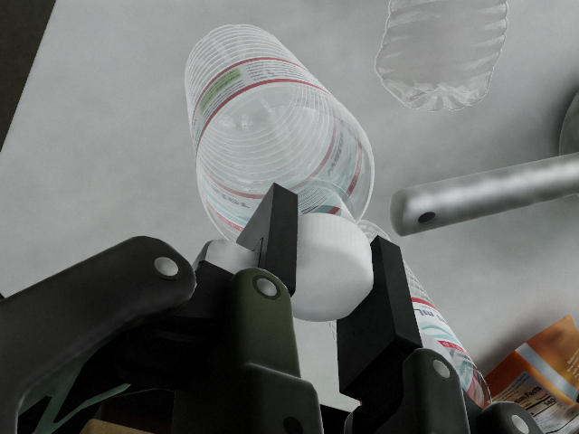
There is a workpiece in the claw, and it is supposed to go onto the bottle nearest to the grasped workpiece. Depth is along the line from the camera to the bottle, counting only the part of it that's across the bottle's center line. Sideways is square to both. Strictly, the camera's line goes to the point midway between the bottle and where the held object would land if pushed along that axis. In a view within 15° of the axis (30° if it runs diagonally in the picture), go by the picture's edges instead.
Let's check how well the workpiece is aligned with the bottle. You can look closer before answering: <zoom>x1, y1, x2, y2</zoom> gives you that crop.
<zoom>170, 120, 390, 340</zoom>
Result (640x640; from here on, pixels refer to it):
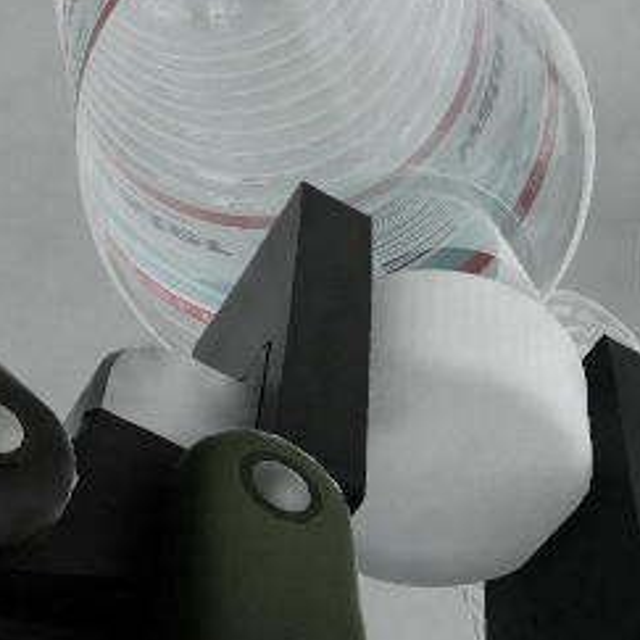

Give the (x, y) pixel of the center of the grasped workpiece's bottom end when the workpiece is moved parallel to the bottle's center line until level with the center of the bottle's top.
(377,278)

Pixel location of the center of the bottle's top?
(406,301)

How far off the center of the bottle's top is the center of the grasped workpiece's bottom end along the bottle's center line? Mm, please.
22.3 mm

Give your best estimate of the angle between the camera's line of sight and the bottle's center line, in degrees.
32.3

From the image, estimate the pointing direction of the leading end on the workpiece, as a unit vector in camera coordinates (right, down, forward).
[0.05, -0.58, 0.81]

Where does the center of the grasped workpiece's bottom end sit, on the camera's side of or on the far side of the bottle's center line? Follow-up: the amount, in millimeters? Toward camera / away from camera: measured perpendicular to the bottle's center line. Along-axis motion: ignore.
4.0 mm to the camera's side

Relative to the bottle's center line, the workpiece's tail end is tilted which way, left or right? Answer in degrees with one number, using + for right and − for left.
-15.5

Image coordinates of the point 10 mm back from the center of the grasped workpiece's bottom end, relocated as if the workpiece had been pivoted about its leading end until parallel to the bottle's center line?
(458,459)

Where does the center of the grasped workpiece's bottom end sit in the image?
(430,395)

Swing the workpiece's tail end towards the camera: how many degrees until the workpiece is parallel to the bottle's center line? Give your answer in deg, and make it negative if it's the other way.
1.3
